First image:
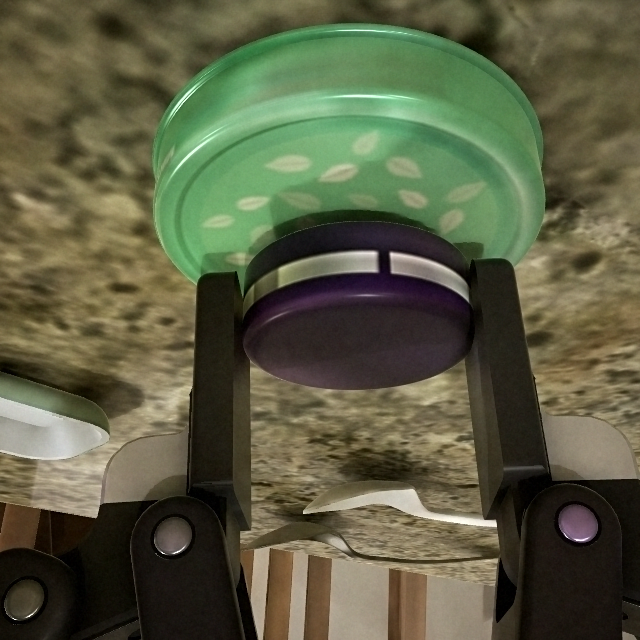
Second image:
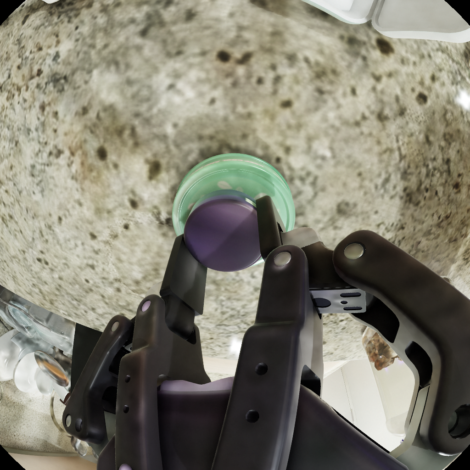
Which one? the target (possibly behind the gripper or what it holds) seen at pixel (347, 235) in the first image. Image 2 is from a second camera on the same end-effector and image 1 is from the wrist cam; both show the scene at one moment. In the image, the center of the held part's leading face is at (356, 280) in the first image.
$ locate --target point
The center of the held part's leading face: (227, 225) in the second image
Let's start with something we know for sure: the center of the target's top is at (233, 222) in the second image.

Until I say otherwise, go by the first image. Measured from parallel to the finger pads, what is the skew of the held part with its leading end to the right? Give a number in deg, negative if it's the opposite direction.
1

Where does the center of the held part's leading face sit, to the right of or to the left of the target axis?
right

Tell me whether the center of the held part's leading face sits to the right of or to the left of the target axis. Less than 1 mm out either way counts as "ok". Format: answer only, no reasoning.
right

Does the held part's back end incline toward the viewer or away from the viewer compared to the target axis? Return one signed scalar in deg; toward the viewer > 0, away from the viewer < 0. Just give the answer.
-3

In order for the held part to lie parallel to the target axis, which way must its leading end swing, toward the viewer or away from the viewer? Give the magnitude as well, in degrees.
3° away

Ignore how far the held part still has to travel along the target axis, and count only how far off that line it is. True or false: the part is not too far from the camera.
False

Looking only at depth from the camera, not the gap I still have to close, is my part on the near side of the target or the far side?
It's on the far side.
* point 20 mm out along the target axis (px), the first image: (350, 335)
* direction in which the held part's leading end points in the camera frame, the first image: [-0.01, -0.90, 0.43]
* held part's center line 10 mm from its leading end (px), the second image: (226, 236)
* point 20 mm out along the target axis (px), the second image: (232, 245)
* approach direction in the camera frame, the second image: [0.01, -0.56, 0.83]
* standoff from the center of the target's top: 7.3 mm
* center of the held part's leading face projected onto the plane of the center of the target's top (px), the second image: (228, 218)
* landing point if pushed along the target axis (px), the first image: (355, 246)
